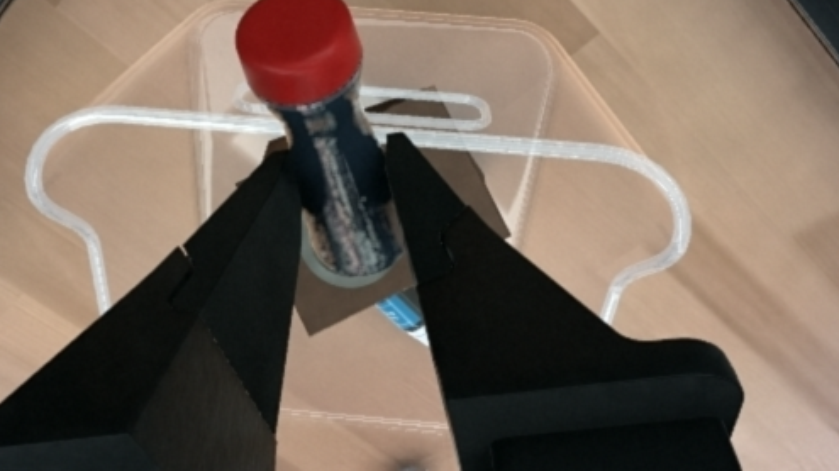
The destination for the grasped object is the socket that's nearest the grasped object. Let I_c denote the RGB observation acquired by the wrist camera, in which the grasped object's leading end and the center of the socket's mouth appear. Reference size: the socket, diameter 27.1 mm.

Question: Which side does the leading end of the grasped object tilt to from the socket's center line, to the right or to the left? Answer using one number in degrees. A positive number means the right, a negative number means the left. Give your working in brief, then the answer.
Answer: Leading end at (362, 230)
50 mm back along its center line: (310, 80)
If it were straight, that would be at (359, 235)
The difference has a component of 51.4 px to the left
At about 6.45 px/mm, that's 51.4 / 6.45 = 8.0 mm
Its rear end leans asin(8.0 / 50) = 9° that way, so its leading end points to the right
Final answer: 9
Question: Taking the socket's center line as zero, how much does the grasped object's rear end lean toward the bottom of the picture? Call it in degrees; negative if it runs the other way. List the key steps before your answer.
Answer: Leading end at (362, 230)
50 mm back along its center line: (310, 80)
If it were straight, that would be at (359, 235)
The difference has a component of 159.5 px toward the top of the picture
At about 6.43 px/mm, that's 159.5 / 6.43 = 24.8 mm
Its rear end leans asin(24.8 / 50) = 30° that way, so its leading end points toward the bottom of the picture
Final answer: -30
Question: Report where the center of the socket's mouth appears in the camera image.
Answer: (350, 234)
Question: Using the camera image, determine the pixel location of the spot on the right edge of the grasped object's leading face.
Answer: (413, 226)
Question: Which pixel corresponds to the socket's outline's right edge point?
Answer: (392, 234)
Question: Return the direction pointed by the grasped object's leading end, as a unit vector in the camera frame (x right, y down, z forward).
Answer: [0.18, 0.56, 0.81]
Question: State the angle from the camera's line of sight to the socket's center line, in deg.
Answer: 2°
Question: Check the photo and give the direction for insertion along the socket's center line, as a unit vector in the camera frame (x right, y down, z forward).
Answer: [0.03, 0.07, 1.00]
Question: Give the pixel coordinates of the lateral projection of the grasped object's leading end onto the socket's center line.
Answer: (341, 241)
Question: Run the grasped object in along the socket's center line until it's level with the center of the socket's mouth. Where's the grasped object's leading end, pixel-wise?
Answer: (364, 227)
